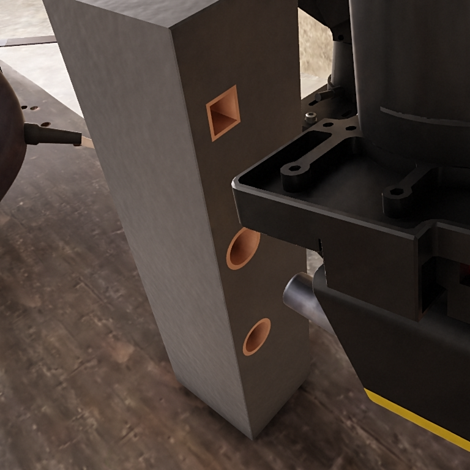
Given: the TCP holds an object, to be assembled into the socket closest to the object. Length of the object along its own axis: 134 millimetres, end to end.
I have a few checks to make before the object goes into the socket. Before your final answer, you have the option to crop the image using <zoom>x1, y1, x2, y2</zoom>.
<zoom>230, 180, 380, 330</zoom>
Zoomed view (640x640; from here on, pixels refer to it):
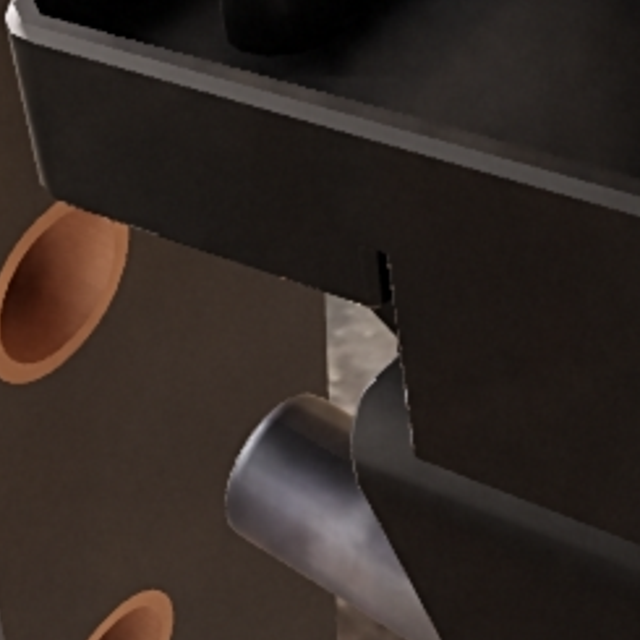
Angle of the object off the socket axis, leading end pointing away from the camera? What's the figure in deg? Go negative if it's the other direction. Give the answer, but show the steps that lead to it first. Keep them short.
Leading end at (269, 459)
10 mm back along its center line: (364, 514)
If it were straight, that would be at (363, 513)
The difference has a component of 1.0 px away from the camera
At about 4.51 px/mm, that's 1.0 / 4.51 = 0.2 mm
Its rear end leans asin(0.2 / 10) = 1° that way, so its leading end points towards the camera
Answer: -1
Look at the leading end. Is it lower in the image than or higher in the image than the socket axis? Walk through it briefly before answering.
Leading end at (269, 459), socket at (58, 286)
Gap along the axis ≈ 24.5 mm
Pushed straight in, it lands at (58, 338)
Its miss has a component of 45.9 px down in the image
Scale that way ≈ 10.92 px/mm
Offset = 45.9 / 10.92 = 4.2 mm
Answer: Lower
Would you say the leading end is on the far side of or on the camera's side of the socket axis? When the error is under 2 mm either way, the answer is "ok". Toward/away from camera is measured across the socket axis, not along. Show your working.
Leading end at (269, 459), socket at (58, 286)
Gap along the axis ≈ 24.5 mm
Pushed straight in, it lands at (58, 338)
Its miss has a component of 25.9 px away from the camera
Scale that way ≈ 5.6 px/mm
Offset = 25.9 / 5.6 = 4.6 mm
Answer: Far side
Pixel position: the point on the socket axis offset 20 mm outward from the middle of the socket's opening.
(231, 382)
